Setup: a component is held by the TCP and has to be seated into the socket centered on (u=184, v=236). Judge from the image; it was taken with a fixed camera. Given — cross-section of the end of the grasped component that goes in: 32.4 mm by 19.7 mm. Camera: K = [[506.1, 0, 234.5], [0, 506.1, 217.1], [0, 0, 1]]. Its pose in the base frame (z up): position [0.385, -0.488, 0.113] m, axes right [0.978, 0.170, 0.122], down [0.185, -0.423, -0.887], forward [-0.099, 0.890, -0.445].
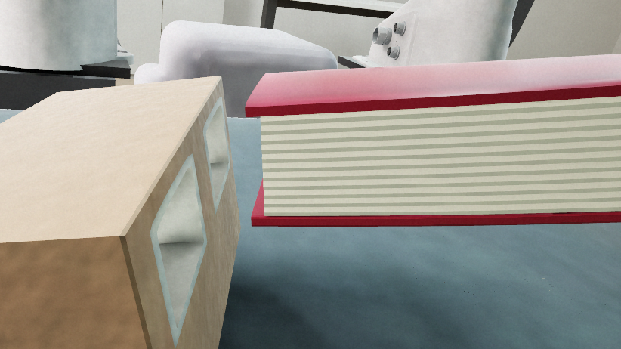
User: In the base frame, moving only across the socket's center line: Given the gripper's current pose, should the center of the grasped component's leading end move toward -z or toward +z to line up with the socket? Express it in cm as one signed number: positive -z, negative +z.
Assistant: 2.18

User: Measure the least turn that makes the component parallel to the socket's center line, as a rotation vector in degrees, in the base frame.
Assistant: [0, -3, 2]

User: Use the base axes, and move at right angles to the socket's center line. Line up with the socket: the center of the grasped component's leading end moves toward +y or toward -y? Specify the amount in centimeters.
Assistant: +y, 0.86 cm

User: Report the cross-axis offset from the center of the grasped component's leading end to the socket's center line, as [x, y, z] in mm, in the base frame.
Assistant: [4.7, 8.6, -21.8]

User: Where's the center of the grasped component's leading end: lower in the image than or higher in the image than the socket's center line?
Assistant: higher

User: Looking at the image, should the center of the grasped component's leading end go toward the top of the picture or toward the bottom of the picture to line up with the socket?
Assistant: down

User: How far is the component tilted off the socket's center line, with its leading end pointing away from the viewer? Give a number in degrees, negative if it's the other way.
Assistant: 1

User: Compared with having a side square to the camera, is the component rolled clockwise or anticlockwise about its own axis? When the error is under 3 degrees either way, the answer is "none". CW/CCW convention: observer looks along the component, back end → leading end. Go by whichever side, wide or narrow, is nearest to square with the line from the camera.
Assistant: anticlockwise

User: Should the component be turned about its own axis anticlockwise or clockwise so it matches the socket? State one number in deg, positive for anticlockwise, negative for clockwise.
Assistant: 3

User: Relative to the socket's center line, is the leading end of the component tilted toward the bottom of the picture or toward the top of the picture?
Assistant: up

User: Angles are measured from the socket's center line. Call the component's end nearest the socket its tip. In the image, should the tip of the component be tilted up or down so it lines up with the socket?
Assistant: down

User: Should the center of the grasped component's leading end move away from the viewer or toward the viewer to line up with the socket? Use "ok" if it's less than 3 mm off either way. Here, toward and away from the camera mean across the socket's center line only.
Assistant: away

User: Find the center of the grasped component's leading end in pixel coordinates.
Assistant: (258, 139)

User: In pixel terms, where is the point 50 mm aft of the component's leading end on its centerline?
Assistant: (570, 130)

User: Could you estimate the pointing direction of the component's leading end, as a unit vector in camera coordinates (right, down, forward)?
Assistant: [-0.99, 0.00, 0.15]

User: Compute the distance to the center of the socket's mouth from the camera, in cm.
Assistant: 10.9 cm

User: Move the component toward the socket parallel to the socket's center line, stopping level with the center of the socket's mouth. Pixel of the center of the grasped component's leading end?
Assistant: (156, 147)

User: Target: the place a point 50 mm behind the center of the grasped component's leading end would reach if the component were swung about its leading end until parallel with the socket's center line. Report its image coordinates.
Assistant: (567, 113)
